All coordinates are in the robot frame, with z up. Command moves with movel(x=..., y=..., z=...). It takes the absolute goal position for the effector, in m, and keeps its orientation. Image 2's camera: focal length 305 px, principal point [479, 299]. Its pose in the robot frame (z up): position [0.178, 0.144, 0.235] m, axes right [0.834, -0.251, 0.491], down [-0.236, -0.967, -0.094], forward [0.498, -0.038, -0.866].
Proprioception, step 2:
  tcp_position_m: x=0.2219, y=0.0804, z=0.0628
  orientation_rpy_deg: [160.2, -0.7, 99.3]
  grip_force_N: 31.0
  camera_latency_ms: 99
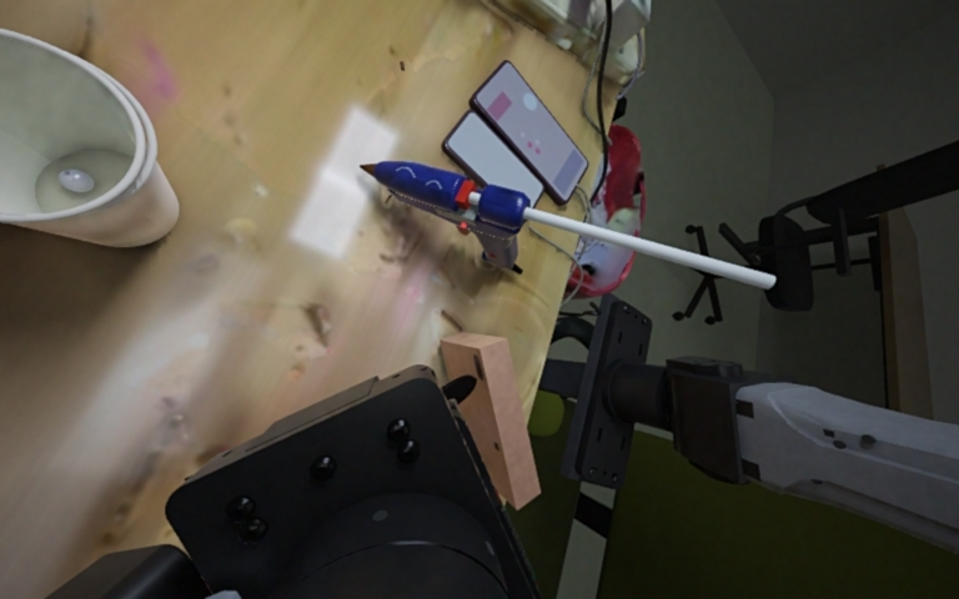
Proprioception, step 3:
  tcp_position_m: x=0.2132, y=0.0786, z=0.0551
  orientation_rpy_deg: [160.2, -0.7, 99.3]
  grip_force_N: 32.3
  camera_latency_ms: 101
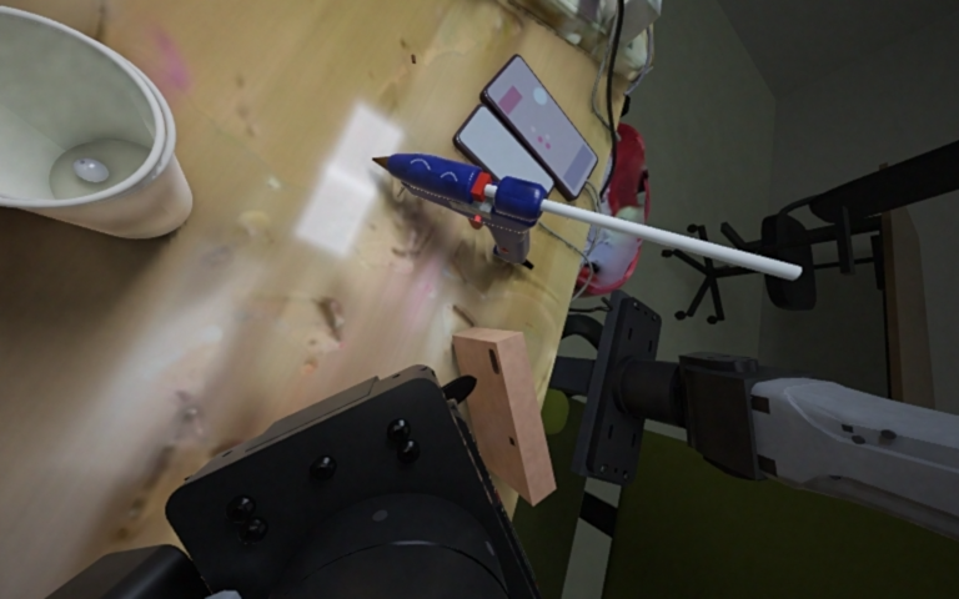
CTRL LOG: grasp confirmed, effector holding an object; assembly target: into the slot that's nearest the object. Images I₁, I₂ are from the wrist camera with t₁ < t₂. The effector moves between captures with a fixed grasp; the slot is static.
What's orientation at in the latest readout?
[160.2, -0.7, 99.3]
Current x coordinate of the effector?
0.2132 m
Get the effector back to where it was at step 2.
movel(x=0.2219, y=0.0804, z=0.0628)
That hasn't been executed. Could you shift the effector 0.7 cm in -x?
movel(x=0.2062, y=0.0786, z=0.0551)
